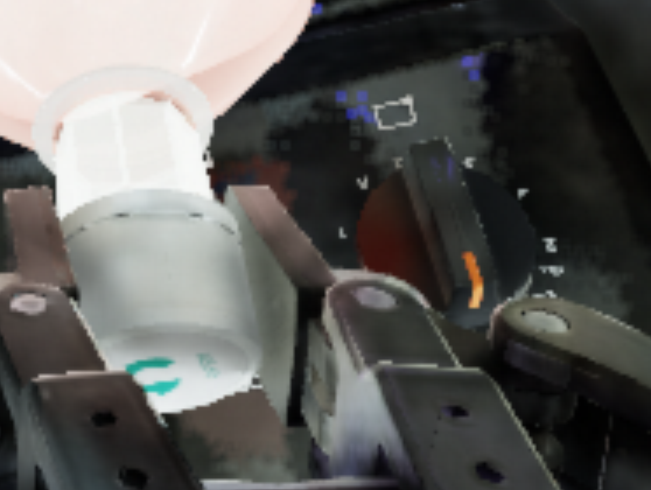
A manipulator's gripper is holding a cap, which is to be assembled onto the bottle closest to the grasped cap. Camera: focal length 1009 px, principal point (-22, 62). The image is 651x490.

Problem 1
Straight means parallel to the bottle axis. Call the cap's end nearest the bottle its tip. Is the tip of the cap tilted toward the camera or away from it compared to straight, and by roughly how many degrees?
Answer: Toward the camera, 4°
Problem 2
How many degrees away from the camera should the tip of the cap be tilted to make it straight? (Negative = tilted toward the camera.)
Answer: 4°
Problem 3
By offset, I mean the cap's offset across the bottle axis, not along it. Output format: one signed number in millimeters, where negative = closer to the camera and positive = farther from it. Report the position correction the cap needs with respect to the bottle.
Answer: 2.1
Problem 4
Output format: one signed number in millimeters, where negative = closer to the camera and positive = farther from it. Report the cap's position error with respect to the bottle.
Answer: -2.1
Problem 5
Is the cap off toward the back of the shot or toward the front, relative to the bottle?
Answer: Toward the front
